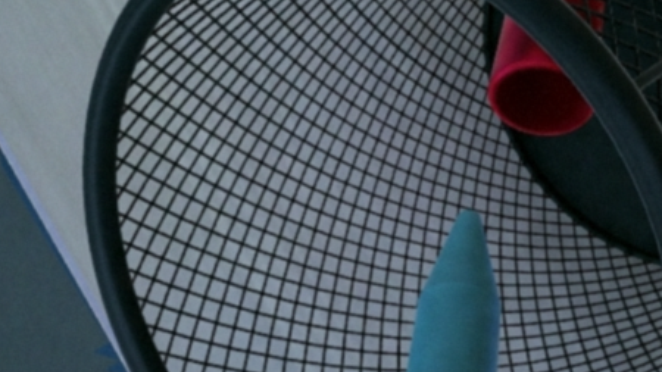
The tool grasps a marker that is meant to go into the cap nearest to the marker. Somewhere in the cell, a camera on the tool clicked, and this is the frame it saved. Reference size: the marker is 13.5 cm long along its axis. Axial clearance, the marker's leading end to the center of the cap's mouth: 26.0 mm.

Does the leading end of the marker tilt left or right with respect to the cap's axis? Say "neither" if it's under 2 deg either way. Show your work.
Leading end at [469, 214]
20 mm back along its center line: [455, 337]
If it were straight, that would be at [446, 334]
The difference has a component of 9.6 px right
At about 7.73 px/mm, that's 9.6 / 7.73 = 1.2 mm
Its tail end leans asin(1.2 / 20) = 3° that way, so its leading end points left
Answer: left

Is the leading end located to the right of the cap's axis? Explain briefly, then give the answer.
Leading end at [469, 214], cap at [540, 100]
Gap along the axis ≈ 26.0 mm
Pushed straight in, it lands at [495, 80]
Its miss has a component of 48.5 px left
Scale that way ≈ 6.65 px/mm
Offset = 48.5 / 6.65 = 7.3 mm
Answer: no

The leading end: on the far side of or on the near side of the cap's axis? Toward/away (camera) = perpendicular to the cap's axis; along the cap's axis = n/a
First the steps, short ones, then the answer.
Leading end at [469, 214], cap at [540, 100]
Gap along the axis ≈ 26.0 mm
Pushed straight in, it lands at [495, 80]
Its miss has a component of 12.4 px to the near side
Scale that way ≈ 4.55 px/mm
Offset = 12.4 / 4.55 = 2.7 mm
Answer: near side

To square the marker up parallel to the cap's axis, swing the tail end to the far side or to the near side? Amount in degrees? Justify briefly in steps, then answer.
If it were straight, the marker would be seen about 52° from end-on
It's seen about 54° from end-on
Its tail end leans 54 - 52 = 2° to the far side, so its leading end points to the near side
Answer: 2 deg to the near side
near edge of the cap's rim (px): [547, 68]
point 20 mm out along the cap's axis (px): [524, 202]
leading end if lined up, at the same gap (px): [519, 235]
